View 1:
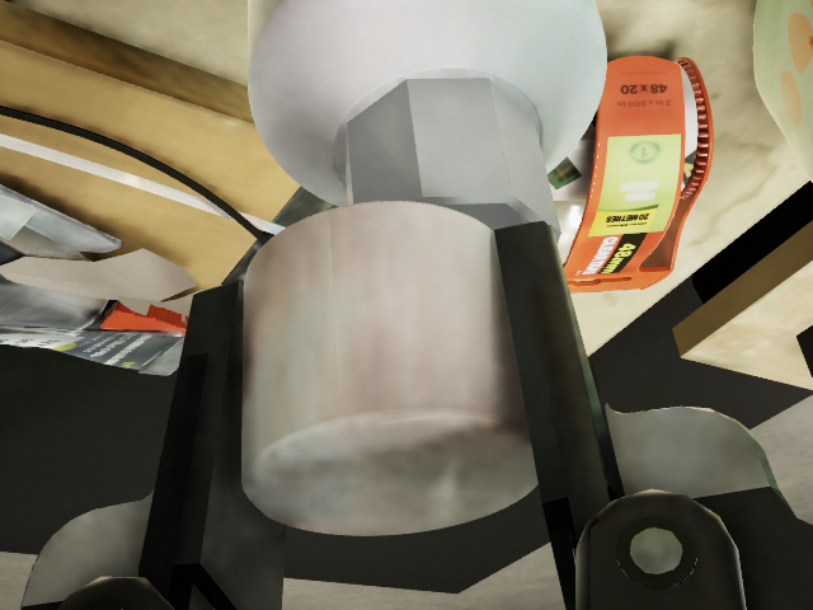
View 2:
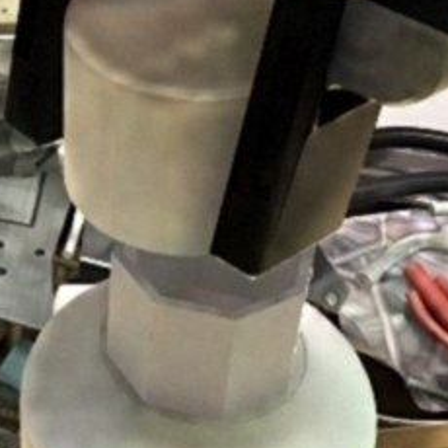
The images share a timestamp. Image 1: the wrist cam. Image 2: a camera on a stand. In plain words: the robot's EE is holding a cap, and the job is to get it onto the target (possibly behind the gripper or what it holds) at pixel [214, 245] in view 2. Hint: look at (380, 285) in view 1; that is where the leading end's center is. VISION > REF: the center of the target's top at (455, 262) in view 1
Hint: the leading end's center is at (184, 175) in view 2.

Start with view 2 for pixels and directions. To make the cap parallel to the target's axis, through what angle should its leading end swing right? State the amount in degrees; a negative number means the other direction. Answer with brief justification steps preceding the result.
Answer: Leading end at (184, 175)
20 mm back along its center line: (194, 52)
If it were straight, that would be at (196, 52)
The difference has a component of 2.6 px left
At about 8.13 px/mm, that's 2.6 / 8.13 = 0.3 mm
Its tail end leans asin(0.3 / 20) = 1° that way, so its leading end points right
Answer: -1

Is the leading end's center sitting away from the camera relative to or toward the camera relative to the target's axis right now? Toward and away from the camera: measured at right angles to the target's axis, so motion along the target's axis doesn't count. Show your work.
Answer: View 2: leading end at (184, 175), target at (214, 245)
View 1: leading end at (380, 285), target at (455, 262)
Let g be the gap along the axis, d the offset away from view 2's camera, and s the offset to the right in view 2
s ≈ -5.1 mm
In view 2 it looks 8.8 mm out along the axis: 0.74 g + 0.68 d + 0.01 s = 8.8
In view 1 it looks 1.3 mm out along the axis: 0.81 g - 0.45 d - 0.38 s = 1.3
Solving: g = 4.0 mm, d = 8.6 mm
Answer: Away

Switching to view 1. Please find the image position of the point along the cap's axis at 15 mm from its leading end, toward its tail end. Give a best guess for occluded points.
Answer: (389, 396)

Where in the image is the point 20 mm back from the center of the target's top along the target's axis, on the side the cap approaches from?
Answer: (478, 403)

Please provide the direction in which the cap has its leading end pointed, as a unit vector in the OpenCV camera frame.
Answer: [-0.09, -0.83, 0.54]

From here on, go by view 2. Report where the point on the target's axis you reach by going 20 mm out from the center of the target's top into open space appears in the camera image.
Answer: (230, 124)

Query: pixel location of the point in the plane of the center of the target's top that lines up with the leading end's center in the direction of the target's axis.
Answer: (181, 198)

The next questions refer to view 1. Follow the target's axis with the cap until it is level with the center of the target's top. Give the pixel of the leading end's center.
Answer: (377, 258)

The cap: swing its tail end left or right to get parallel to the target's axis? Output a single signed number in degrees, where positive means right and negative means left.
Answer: 1

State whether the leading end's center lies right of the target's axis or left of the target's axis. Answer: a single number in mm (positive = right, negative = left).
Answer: -9.6

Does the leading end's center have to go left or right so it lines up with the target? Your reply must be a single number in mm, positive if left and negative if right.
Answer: -9.6
